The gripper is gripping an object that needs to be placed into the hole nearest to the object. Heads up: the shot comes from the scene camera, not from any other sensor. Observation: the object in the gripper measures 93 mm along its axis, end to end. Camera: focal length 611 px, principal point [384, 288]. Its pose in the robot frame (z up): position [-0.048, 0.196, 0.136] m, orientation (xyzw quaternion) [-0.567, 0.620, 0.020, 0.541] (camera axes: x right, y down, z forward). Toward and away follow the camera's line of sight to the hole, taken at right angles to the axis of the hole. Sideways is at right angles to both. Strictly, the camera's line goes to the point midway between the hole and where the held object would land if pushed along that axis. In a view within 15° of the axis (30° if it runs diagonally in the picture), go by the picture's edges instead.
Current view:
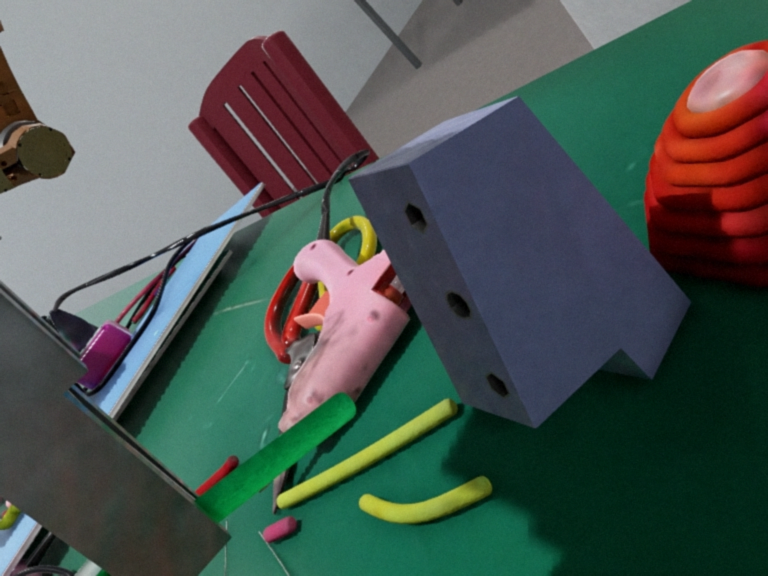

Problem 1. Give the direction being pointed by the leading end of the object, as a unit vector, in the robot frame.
[0.82, -0.44, -0.38]

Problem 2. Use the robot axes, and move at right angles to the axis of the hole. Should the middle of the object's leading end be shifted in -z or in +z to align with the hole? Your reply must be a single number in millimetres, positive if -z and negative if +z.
-2

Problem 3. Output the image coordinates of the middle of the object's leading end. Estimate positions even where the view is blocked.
[350, 400]

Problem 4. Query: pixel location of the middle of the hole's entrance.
[458, 305]

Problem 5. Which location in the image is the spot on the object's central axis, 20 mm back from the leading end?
[273, 460]

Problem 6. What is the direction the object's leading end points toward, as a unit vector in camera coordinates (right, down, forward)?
[0.75, -0.53, 0.41]

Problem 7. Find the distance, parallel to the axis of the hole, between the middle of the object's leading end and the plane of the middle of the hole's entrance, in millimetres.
34 mm

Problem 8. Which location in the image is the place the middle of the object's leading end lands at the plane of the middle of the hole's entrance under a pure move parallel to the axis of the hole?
[462, 313]

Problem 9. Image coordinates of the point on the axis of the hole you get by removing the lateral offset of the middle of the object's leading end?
[345, 392]

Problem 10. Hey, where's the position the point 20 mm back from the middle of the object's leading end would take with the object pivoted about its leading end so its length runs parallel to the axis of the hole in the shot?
[273, 460]
